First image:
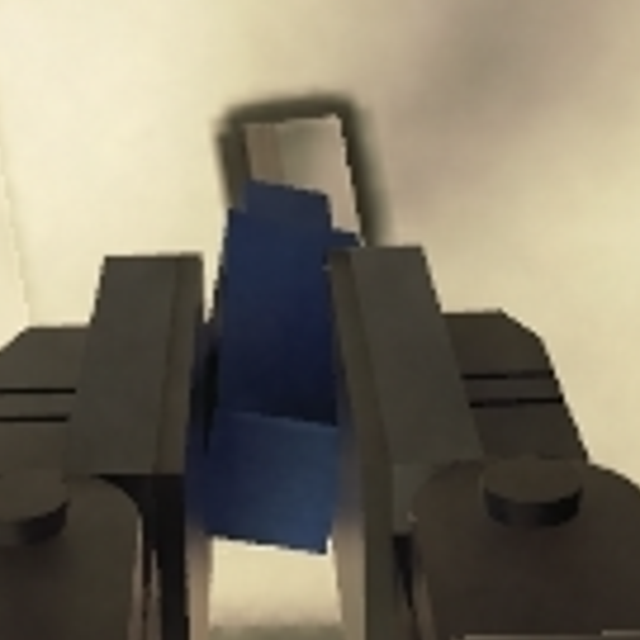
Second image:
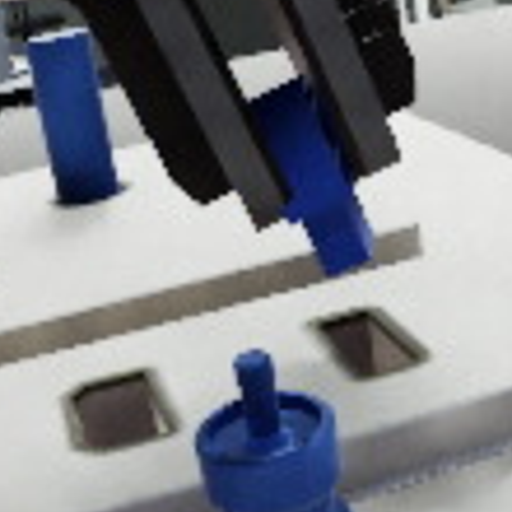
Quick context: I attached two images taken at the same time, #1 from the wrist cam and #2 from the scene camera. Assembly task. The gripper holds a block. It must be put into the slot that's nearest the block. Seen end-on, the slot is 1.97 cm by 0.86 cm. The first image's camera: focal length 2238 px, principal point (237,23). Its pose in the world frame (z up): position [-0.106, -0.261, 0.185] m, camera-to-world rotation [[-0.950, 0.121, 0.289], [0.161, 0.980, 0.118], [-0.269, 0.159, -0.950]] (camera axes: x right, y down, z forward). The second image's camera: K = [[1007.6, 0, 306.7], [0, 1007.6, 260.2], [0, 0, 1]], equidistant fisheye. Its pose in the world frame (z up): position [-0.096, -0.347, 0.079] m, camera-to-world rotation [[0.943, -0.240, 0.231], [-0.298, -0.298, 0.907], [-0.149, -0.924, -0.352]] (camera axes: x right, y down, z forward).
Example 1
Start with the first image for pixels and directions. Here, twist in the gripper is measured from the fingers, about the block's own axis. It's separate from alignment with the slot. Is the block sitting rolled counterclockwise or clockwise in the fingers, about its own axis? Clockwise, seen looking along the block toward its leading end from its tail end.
Clockwise
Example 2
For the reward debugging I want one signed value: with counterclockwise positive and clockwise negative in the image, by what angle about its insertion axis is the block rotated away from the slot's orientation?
-20°
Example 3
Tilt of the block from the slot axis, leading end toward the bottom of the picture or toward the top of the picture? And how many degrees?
11° up
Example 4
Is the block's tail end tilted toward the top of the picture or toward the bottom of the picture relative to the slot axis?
Down
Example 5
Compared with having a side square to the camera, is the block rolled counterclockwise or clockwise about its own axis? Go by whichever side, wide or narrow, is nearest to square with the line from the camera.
Clockwise
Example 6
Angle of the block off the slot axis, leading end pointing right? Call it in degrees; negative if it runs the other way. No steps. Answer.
-15
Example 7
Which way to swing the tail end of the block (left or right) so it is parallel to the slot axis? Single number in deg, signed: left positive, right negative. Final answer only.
15
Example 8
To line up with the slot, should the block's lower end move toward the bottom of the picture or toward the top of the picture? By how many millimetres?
0 mm
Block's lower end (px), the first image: (267,291)
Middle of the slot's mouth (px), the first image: (310,242)
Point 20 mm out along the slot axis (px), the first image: (243,313)
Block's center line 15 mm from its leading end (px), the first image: (270,393)
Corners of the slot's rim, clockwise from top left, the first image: (239,129), (342,117), (380,356), (278,364)
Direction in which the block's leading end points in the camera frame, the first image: [0.00, -0.35, 0.94]
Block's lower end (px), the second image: (352,254)
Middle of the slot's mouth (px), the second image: (365,340)
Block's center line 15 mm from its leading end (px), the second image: (306,158)
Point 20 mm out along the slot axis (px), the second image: (346,210)
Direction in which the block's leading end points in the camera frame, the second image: [0.43, 0.89, 0.17]
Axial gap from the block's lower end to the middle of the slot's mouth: 13 mm
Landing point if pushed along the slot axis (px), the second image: (364,339)
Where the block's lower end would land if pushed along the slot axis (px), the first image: (309,246)
